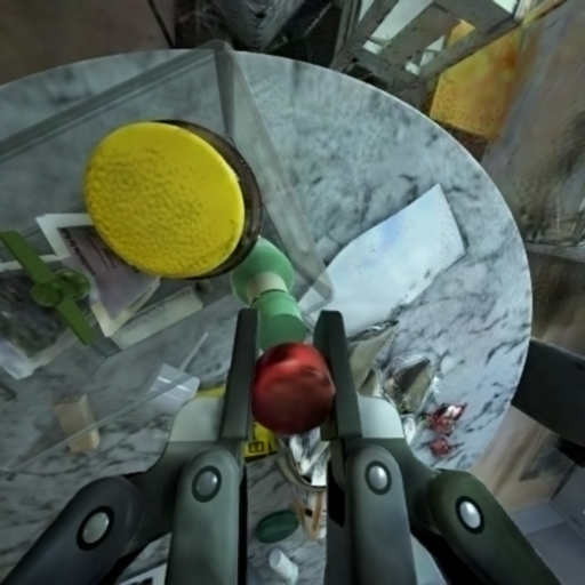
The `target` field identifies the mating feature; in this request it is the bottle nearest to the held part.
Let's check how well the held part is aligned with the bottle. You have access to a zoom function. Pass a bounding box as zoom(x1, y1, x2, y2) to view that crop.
zoom(220, 280, 370, 430)
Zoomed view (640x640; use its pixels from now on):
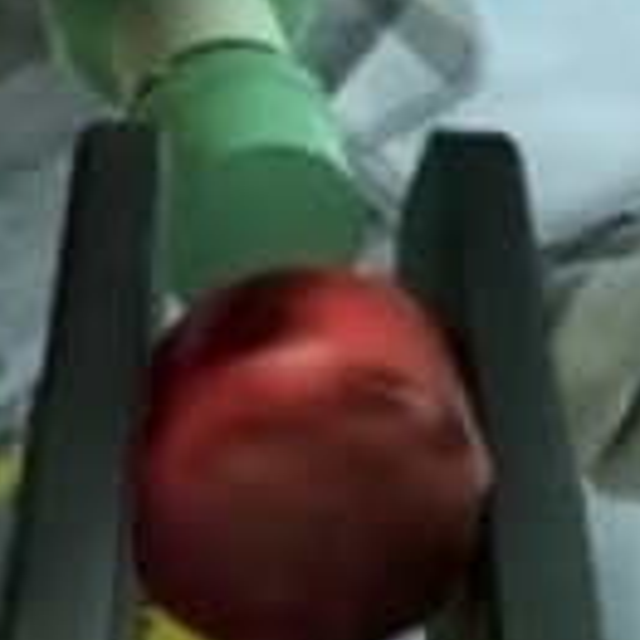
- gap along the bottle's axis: 25 mm
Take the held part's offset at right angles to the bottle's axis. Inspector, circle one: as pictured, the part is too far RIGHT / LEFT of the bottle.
Left
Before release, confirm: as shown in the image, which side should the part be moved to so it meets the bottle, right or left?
Right
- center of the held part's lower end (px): (300, 397)
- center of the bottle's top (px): (265, 241)
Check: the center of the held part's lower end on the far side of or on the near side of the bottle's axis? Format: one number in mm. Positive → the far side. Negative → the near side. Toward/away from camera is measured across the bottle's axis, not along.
-2
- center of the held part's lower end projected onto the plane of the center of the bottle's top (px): (245, 231)
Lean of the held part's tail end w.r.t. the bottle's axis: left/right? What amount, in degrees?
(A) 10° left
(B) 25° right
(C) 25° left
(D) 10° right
A
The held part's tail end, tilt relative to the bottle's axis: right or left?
left
